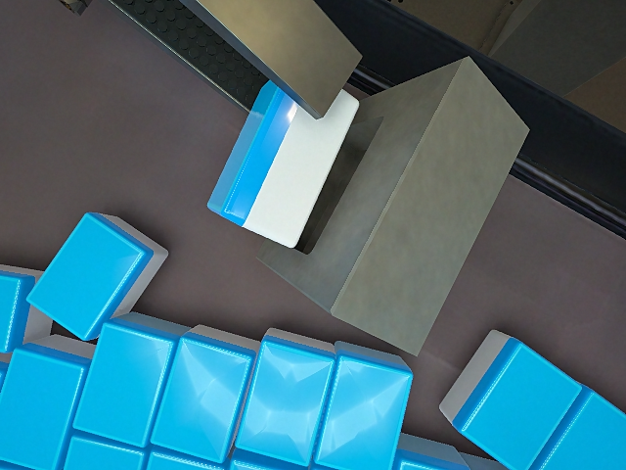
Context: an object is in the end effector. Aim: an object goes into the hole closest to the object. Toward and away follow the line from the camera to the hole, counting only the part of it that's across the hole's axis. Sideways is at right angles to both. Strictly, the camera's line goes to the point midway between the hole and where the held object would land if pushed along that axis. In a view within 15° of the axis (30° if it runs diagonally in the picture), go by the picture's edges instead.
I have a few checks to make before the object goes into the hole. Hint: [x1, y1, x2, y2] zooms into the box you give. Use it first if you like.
[140, 100, 450, 410]
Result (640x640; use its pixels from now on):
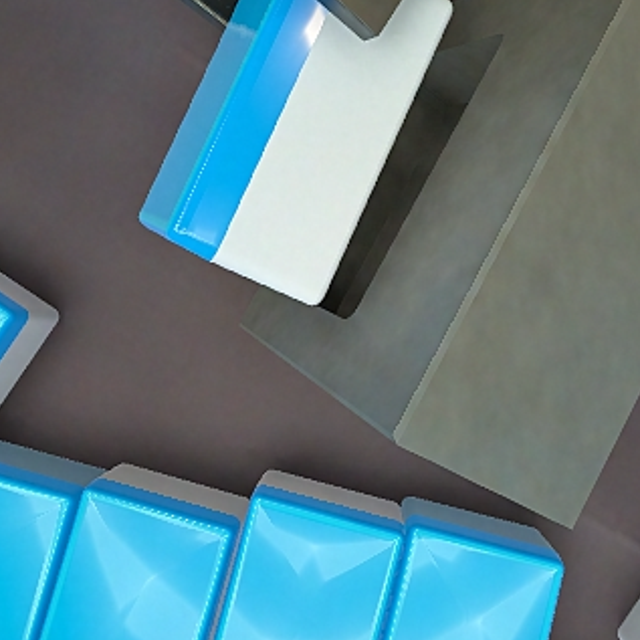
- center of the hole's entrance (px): [376, 173]
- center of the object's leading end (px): [344, 156]
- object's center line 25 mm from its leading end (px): [214, 83]
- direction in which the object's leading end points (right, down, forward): [0.82, 0.39, 0.42]
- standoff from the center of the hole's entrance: 7.4 mm
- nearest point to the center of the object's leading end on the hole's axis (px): [345, 150]
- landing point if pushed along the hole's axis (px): [376, 179]
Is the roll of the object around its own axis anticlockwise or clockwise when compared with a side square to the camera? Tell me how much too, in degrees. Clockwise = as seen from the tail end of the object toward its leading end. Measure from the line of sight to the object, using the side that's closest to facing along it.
anticlockwise, 11.8°
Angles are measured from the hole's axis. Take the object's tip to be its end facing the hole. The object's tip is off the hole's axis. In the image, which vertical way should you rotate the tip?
Down
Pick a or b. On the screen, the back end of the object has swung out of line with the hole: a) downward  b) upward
a
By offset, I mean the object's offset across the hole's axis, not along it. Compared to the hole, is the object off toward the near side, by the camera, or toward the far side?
Toward the near side, 1.5 mm.
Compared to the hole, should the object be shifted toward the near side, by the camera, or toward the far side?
Toward the far side, 1.5 mm.
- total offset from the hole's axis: 1.8 mm
